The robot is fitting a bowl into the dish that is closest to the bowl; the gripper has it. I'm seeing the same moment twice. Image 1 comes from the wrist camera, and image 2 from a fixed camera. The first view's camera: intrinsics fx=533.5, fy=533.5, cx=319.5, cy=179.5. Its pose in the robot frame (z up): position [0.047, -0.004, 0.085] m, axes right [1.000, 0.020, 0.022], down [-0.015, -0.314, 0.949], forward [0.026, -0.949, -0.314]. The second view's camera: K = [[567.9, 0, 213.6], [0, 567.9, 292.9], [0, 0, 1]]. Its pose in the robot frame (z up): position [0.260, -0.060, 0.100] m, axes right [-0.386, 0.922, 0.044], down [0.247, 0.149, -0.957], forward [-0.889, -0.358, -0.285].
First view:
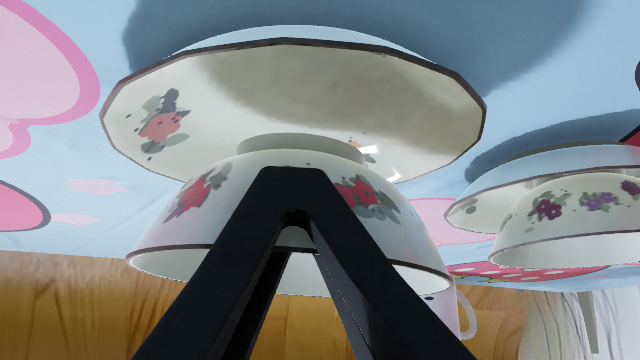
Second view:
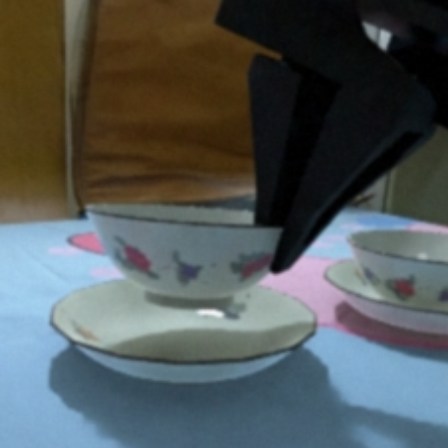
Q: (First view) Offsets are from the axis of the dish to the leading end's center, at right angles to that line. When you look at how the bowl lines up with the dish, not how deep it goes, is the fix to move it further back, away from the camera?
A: Yes

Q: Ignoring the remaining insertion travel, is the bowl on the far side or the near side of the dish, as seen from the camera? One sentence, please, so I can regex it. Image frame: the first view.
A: It is on the near side.

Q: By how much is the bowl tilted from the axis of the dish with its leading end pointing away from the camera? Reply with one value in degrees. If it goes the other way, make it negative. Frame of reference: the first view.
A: 0

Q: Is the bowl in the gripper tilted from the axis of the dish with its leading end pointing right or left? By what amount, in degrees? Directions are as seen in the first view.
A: 5 degrees right

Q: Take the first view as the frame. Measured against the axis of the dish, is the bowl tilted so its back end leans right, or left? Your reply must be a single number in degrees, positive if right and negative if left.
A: -5

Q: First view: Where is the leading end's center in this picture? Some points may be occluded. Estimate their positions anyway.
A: [300, 158]

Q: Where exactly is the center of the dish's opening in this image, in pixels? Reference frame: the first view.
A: [296, 144]

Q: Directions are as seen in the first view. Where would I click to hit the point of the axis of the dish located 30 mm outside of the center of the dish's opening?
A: [297, 238]

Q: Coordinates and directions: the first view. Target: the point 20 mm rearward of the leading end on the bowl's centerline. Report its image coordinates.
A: [295, 221]

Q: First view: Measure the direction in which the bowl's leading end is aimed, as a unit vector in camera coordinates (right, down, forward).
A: [0.06, -0.95, 0.31]

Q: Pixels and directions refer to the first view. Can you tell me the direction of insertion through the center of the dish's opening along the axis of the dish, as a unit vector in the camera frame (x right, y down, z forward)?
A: [-0.02, -0.95, 0.31]

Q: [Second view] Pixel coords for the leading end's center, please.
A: [189, 299]

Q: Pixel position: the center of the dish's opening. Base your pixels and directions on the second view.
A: [185, 309]

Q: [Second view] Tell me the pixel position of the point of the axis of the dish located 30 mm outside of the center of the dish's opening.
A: [187, 242]

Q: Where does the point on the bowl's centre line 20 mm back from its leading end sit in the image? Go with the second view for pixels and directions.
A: [191, 253]

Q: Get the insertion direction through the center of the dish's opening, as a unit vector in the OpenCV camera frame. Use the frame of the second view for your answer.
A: [-0.04, 0.96, 0.29]

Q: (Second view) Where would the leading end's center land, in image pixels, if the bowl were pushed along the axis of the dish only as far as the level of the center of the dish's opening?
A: [188, 310]

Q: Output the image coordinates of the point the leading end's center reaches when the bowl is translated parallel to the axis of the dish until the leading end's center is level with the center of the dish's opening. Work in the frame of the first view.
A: [300, 141]
